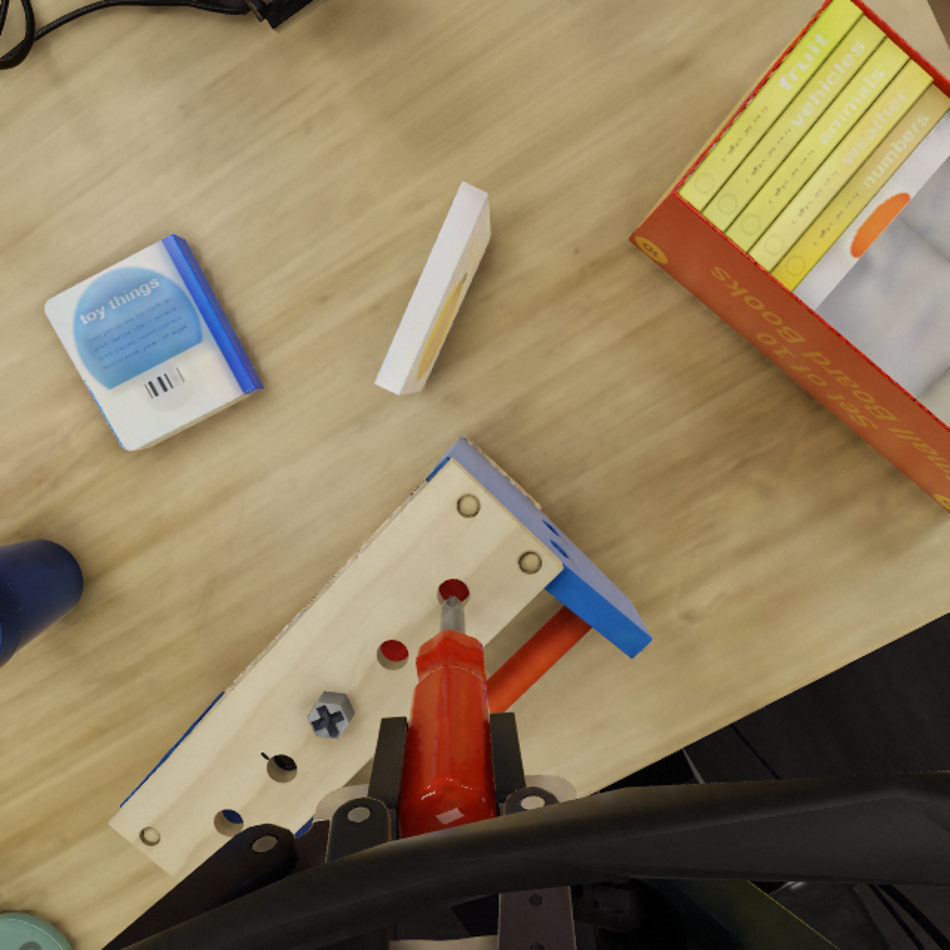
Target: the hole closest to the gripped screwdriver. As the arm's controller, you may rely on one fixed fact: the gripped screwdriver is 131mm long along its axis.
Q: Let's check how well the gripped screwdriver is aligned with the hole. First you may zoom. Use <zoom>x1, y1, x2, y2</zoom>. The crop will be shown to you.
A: <zoom>370, 540, 520, 690</zoom>
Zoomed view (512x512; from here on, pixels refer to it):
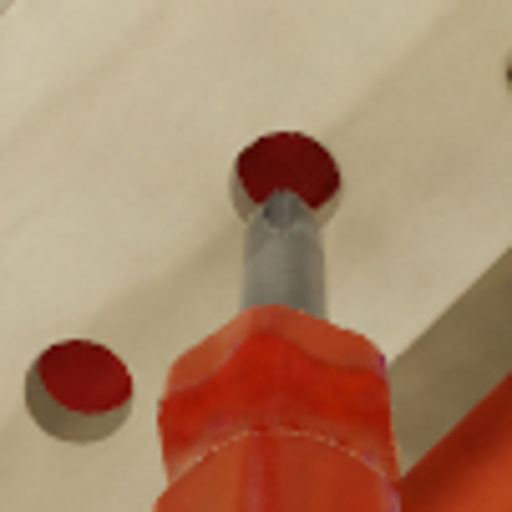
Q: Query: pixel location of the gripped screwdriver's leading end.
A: (284, 204)
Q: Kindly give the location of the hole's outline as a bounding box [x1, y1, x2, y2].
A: [229, 133, 340, 239]
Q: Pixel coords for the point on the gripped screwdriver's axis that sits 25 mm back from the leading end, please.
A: (282, 292)
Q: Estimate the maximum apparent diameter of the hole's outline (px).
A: 112
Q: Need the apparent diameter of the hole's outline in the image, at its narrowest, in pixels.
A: 106
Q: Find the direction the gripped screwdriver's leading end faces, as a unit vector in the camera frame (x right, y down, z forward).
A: [-0.03, -0.22, 0.98]
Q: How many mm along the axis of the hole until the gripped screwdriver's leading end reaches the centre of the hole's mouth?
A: 9.4 mm
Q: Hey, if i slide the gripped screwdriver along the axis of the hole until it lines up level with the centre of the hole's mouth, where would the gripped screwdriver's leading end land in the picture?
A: (289, 179)
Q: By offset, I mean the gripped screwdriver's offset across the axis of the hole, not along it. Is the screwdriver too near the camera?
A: Yes
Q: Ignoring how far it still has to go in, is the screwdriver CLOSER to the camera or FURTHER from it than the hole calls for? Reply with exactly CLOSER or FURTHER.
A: CLOSER
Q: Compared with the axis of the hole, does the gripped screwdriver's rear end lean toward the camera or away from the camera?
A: Away
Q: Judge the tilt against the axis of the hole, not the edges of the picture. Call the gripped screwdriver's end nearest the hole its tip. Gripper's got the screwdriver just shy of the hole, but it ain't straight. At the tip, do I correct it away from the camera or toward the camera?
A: Away
